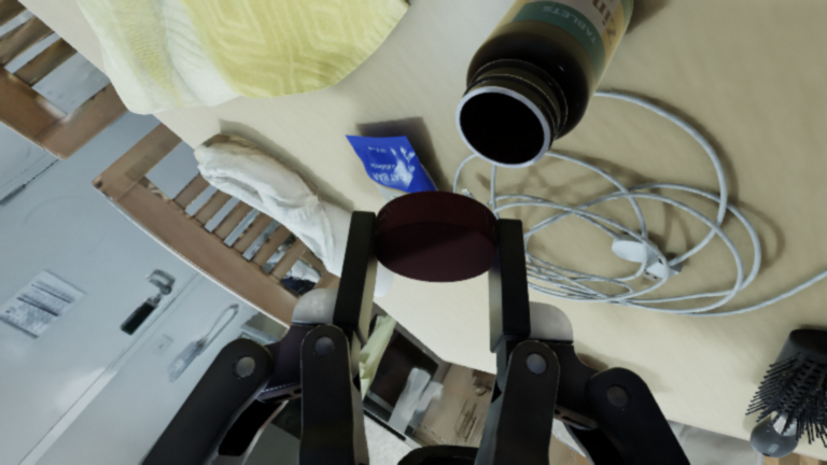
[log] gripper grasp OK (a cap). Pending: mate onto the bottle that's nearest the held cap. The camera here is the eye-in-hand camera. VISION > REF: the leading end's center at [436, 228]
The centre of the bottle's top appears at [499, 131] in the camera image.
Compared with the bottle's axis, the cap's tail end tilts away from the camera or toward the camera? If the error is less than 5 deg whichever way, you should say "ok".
toward
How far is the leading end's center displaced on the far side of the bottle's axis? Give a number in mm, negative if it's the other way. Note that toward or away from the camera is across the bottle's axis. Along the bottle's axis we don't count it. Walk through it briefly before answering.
Leading end at [436, 228], bottle at [499, 131]
Gap along the axis ≈ 39.9 mm
Pushed straight on, it lands at [485, 150]
Its miss has a component of 23.6 px away from the camera
Scale that way ≈ 1.92 px/mm
Offset = 23.6 / 1.92 = 12.3 mm
Answer: 12.3
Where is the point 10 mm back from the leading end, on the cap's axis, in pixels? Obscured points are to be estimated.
[434, 254]
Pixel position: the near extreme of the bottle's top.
[521, 96]
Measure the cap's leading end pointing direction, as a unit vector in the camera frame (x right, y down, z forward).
[0.08, -0.84, 0.53]
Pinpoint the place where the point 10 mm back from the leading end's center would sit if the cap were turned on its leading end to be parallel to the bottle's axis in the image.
[422, 251]
